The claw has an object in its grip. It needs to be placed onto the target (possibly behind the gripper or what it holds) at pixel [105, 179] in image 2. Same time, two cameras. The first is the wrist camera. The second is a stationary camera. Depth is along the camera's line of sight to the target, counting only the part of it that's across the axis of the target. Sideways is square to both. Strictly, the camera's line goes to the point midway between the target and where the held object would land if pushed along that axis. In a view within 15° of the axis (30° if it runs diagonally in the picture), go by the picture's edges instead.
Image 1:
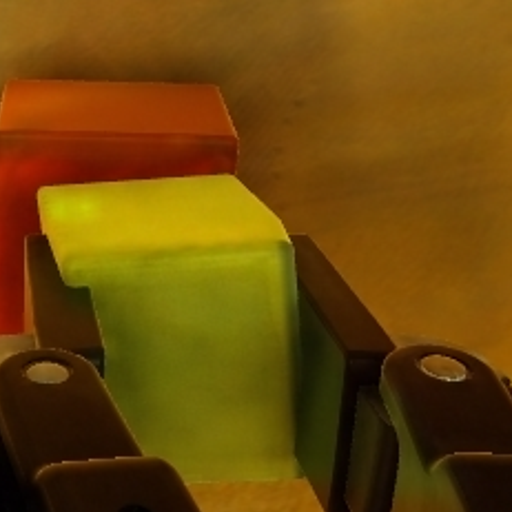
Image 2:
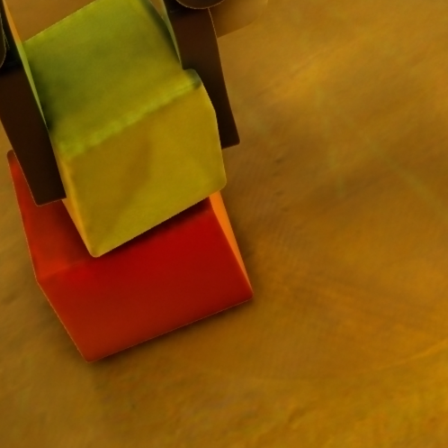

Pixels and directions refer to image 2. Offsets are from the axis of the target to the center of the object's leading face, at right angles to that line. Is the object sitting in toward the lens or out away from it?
in
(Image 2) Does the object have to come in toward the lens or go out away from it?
out
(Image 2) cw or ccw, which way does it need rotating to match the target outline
cw
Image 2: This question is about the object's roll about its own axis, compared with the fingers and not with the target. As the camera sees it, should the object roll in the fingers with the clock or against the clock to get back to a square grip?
with the clock
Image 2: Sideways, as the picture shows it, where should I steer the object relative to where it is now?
Further left
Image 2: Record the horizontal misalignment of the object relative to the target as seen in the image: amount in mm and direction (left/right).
5.3 mm right
